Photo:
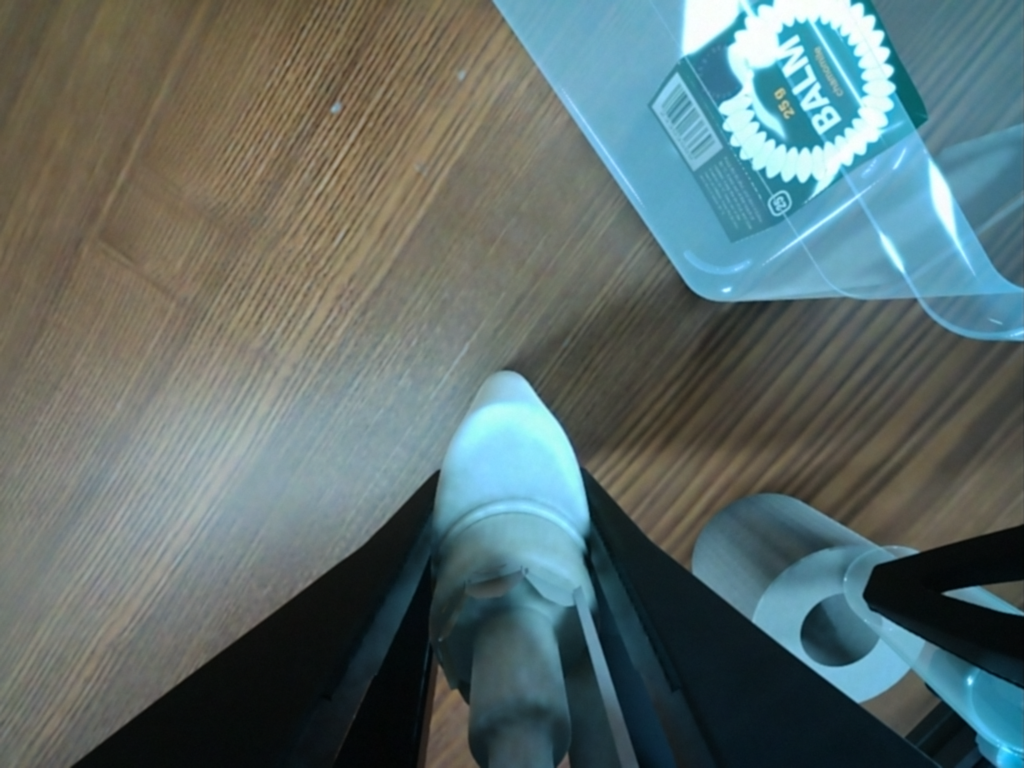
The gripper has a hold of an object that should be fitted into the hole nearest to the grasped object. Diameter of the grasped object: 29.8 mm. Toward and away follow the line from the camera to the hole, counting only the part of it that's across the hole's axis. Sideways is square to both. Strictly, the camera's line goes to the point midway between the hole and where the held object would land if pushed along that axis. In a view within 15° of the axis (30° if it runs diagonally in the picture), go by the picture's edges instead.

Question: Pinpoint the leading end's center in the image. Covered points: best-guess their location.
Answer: (894, 588)
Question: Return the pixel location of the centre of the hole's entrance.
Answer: (841, 630)
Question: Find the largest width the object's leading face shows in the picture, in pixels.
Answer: 106
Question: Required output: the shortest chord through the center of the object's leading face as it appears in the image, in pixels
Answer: 84
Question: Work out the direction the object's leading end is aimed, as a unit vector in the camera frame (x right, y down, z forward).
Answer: [0.20, -0.08, 0.98]
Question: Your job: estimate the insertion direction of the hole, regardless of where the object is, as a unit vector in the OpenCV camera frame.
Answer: [-0.02, -0.14, 0.99]
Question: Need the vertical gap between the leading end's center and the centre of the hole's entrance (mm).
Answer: 8.6
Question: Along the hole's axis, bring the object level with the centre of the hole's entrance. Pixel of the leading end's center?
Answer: (869, 571)
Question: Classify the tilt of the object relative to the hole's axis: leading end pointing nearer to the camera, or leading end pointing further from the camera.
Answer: Further
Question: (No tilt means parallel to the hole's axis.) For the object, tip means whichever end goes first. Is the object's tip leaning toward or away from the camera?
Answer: It's leaning away from the camera.
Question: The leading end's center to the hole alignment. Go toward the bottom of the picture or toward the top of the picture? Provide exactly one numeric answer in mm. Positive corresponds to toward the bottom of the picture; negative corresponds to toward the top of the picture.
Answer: 23.1
